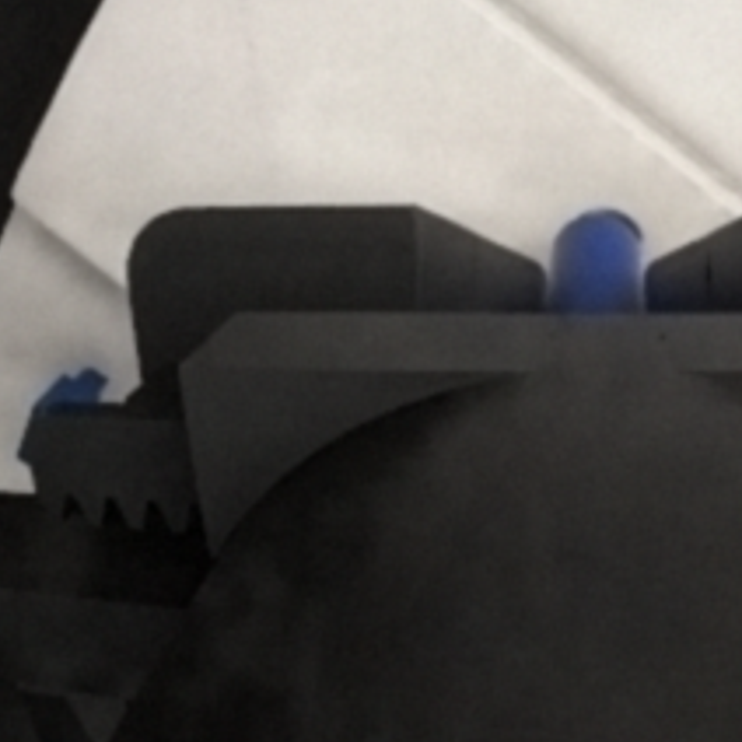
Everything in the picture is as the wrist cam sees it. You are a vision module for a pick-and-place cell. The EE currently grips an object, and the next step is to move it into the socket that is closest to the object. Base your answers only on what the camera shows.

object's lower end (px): [596, 256]
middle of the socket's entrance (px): [603, 246]
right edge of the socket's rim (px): [643, 253]
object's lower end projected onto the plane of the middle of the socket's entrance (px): [606, 197]
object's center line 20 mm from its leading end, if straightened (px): [587, 306]

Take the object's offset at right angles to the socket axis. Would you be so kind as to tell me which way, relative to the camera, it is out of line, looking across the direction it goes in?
Toward the camera
